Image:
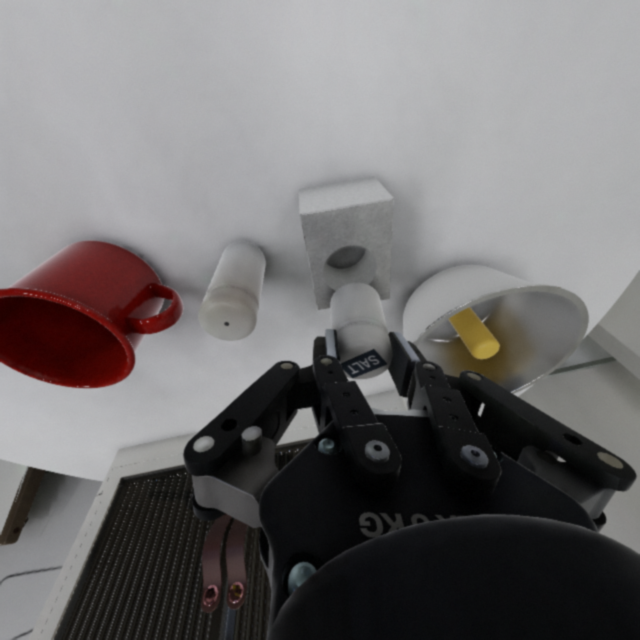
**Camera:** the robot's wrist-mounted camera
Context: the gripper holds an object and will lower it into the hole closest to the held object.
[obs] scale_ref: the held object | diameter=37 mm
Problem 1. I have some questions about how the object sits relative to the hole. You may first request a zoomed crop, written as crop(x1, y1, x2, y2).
crop(260, 170, 460, 370)
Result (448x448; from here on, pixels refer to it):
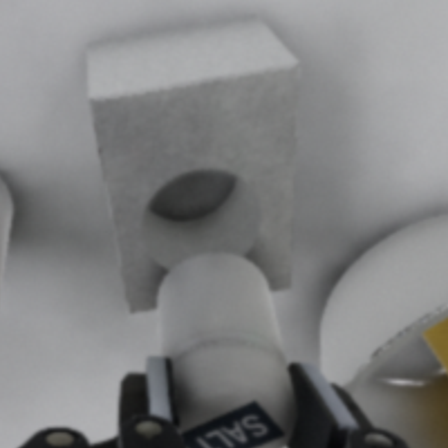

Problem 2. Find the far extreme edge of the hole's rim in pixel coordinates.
(215, 272)

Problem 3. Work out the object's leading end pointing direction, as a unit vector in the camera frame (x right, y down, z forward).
[0.02, -0.67, 0.74]

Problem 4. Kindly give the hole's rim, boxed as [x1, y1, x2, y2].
[141, 169, 261, 275]

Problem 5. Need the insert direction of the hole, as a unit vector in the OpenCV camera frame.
[-0.07, -0.65, 0.76]

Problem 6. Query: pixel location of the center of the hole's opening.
(201, 225)

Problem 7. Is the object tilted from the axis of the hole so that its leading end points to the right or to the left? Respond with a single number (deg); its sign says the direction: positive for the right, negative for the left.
+5

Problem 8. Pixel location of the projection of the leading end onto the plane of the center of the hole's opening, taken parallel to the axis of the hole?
(209, 283)

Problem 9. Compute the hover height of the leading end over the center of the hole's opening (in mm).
6 mm

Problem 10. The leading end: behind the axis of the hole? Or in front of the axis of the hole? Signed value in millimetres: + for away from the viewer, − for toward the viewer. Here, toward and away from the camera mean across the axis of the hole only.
+23

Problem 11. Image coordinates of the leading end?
(212, 294)

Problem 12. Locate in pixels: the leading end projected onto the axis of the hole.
(204, 235)
